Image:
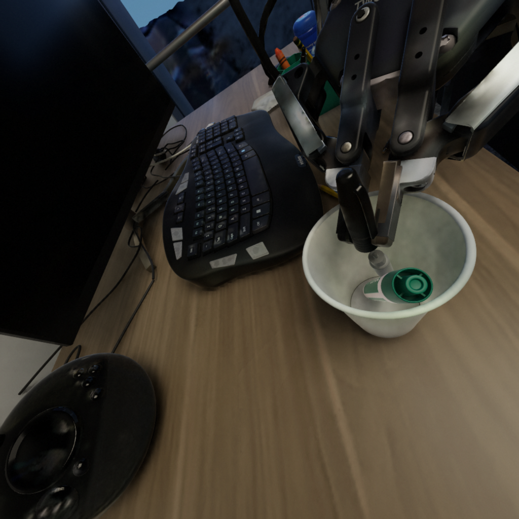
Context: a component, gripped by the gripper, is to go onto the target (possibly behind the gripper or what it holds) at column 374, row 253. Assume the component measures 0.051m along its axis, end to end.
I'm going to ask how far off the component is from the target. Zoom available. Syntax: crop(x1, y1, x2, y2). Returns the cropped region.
crop(310, 190, 420, 300)
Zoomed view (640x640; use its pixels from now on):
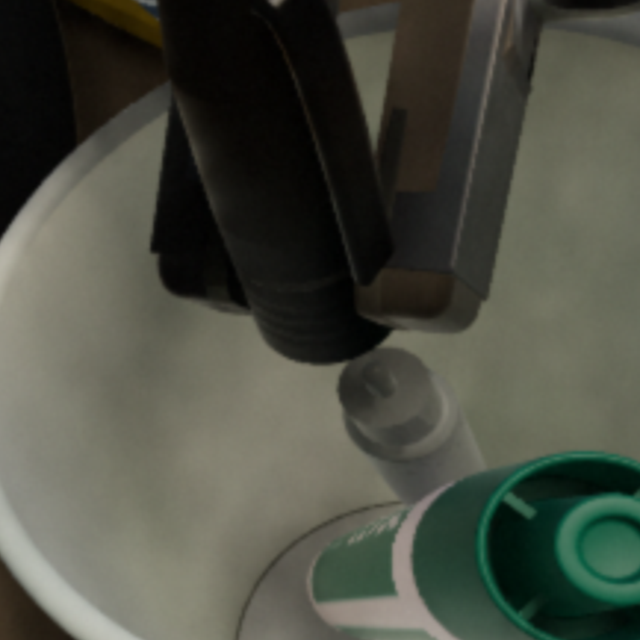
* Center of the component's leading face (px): [327, 305]
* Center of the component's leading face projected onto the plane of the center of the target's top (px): [346, 413]
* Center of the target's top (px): [374, 367]
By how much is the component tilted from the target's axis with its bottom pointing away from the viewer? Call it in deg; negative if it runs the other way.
+4.2
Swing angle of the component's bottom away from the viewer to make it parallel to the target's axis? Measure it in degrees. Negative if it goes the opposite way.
-4.2
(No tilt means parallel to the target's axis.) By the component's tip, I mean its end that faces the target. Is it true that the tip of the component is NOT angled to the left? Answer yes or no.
yes
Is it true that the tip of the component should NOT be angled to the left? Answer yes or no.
no
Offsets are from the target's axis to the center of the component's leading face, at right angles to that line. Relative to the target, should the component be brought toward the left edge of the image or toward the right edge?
It should be brought toward the right edge.
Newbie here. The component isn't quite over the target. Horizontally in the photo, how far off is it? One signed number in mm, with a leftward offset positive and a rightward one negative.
+3.2 mm
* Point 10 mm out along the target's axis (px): [367, 313]
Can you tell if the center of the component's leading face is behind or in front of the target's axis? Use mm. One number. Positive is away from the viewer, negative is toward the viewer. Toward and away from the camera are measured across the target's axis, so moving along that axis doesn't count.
-5.1
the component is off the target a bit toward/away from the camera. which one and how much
toward, 5.1 mm
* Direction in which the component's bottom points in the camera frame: [0.51, 0.43, 0.74]
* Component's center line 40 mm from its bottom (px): [239, 15]
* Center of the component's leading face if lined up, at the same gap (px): [359, 254]
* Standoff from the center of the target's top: 19.9 mm
